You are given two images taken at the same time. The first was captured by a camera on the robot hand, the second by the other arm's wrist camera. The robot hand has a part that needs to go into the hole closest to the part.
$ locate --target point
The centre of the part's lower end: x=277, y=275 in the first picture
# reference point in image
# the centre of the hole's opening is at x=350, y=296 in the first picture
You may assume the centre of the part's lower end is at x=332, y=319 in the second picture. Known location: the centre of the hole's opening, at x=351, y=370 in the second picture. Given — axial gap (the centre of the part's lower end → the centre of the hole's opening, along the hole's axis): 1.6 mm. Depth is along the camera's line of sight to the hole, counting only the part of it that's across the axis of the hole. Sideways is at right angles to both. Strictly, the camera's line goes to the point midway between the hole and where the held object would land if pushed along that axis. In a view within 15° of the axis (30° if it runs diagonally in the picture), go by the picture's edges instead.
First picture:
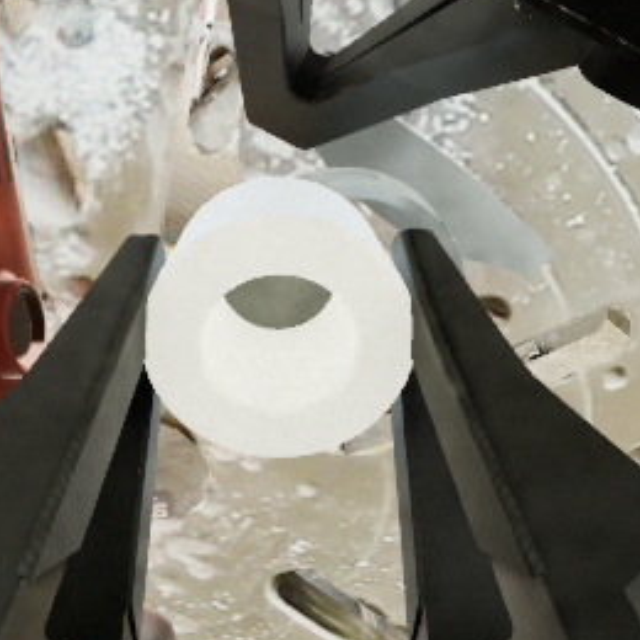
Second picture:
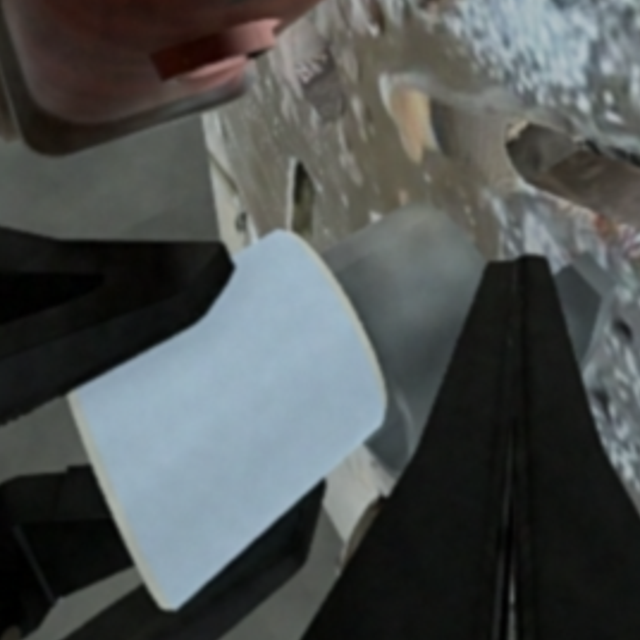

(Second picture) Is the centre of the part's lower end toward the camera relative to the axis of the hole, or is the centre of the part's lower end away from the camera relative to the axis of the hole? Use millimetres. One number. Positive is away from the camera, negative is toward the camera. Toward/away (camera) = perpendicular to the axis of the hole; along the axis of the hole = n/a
-9.8

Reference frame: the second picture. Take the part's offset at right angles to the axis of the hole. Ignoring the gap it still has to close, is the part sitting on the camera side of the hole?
Yes

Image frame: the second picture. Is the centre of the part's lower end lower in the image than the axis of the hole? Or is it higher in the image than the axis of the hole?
Higher

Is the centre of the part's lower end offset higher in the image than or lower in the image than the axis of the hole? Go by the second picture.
Higher
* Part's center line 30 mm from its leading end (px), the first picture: x=279, y=340
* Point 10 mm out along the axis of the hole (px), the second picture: x=296, y=410
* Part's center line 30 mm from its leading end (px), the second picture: x=129, y=467
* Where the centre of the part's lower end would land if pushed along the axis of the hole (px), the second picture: x=341, y=313
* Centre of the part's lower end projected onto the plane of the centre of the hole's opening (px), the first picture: x=278, y=272

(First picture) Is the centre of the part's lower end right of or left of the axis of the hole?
Left

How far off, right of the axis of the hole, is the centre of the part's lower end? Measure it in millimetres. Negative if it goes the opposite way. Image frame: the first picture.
-12.3
